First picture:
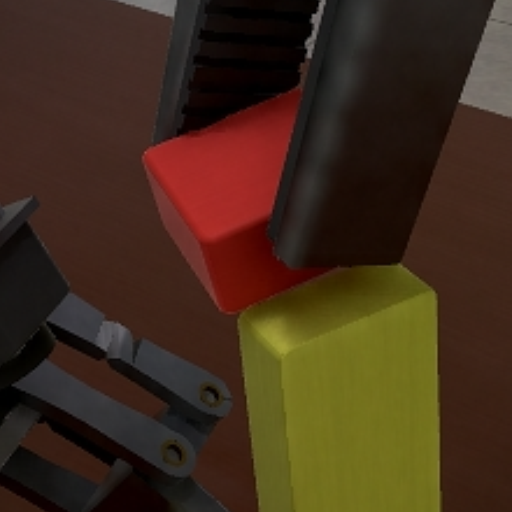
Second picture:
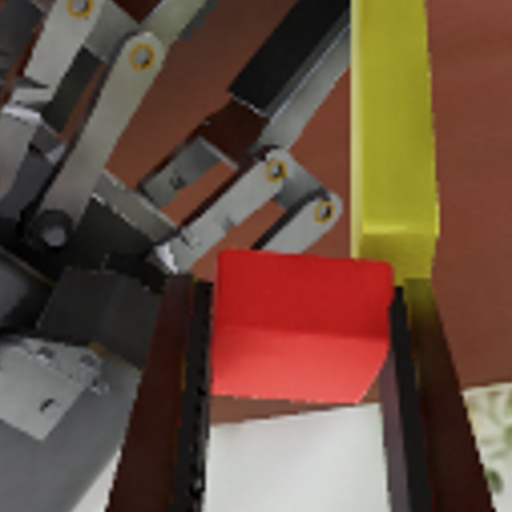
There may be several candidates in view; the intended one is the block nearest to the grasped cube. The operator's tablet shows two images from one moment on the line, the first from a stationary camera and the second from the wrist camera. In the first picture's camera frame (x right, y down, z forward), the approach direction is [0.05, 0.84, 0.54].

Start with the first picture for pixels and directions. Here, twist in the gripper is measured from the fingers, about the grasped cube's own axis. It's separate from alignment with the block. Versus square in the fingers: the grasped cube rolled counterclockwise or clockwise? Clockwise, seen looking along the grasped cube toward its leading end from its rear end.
clockwise
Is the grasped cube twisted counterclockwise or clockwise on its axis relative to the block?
clockwise
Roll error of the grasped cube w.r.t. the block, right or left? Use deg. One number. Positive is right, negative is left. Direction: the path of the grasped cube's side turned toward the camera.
-8
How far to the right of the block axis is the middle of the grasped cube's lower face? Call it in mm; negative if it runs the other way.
-9
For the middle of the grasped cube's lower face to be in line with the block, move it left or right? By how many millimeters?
right, 9 mm
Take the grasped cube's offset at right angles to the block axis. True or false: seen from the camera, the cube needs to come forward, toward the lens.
True
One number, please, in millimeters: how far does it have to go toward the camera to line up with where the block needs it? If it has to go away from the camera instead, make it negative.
+15 mm
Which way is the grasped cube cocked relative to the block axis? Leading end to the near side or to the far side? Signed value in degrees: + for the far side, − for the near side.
5
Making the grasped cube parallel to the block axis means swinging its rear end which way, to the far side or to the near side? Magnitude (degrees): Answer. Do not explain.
far side, 5 deg
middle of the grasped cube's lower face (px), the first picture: x=275, y=233
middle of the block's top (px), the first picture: x=337, y=298
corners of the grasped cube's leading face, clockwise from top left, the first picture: x=160, y=224, x=320, y=156, x=399, y=244, x=225, y=321
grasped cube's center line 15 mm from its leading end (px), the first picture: x=256, y=158
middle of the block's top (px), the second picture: x=392, y=277
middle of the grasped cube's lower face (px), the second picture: x=293, y=290
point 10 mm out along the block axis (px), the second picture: x=394, y=325
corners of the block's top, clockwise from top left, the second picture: x=360, y=227, x=440, y=230, x=421, y=322, x=349, y=320
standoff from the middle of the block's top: 3 mm
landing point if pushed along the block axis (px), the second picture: x=294, y=276
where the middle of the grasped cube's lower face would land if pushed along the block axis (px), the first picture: x=277, y=249
